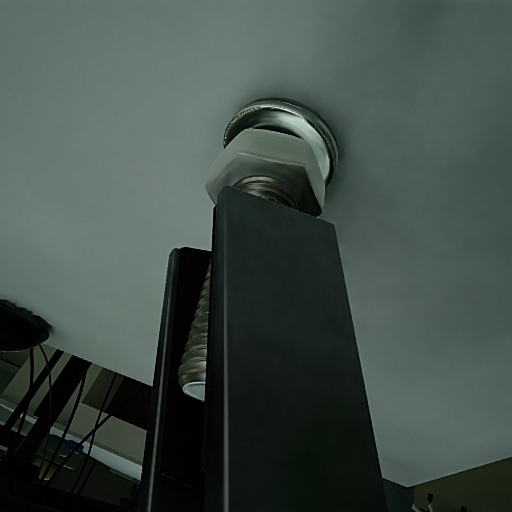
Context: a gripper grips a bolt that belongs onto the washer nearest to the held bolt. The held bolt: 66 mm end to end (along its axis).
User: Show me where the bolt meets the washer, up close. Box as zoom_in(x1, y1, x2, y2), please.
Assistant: zoom_in(190, 70, 390, 270)
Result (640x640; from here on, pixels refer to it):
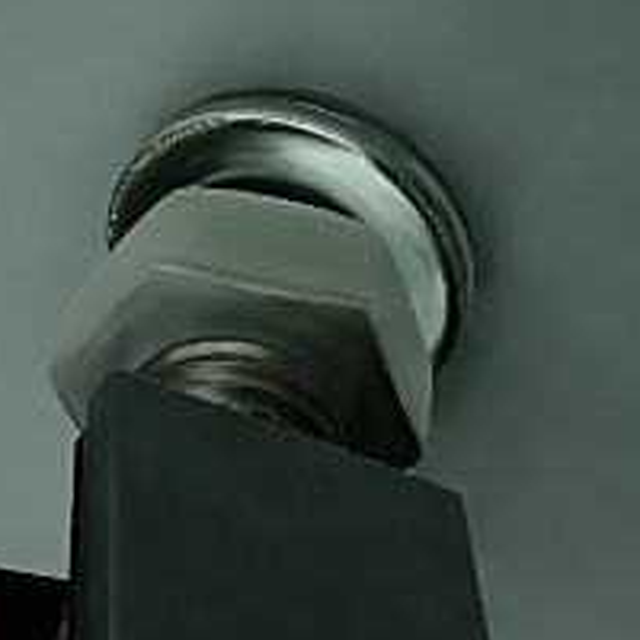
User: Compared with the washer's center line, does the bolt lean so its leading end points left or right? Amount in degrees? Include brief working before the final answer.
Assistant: Leading end at (255, 328)
10 mm back along its center line: (238, 405)
If it were straight, that would be at (218, 401)
The difference has a component of 19.6 px right
At about 11.43 px/mm, that's 19.6 / 11.43 = 1.7 mm
Its tail end leans asin(1.7 / 10) = 10° that way, so its leading end points left
Answer: left, 10 degrees
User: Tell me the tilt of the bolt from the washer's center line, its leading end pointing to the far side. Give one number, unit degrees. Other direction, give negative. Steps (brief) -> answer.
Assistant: If it were straight, the bolt would be seen about 45° from end-on
It's seen about 42° from end-on
Its tail end leans 45 - 42 = 3° to the near side, so its leading end points to the far side
Answer: 3
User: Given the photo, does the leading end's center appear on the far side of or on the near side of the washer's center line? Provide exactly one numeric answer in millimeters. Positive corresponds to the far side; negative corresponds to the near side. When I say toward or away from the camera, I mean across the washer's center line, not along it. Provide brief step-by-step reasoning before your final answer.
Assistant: Leading end at (255, 328), washer at (276, 287)
Gap along the axis ≈ 8.8 mm
Pushed straight on, it lands at (284, 270)
Its miss has a component of 18.9 px to the near side
Scale that way ≈ 7.88 px/mm
Offset = 18.9 / 7.88 = 2.4 mm
Answer: -2.4
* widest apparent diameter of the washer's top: 375 px
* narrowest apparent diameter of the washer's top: 286 px
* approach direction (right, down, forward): [0.34, -0.76, 0.56]
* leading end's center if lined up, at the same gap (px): (246, 345)
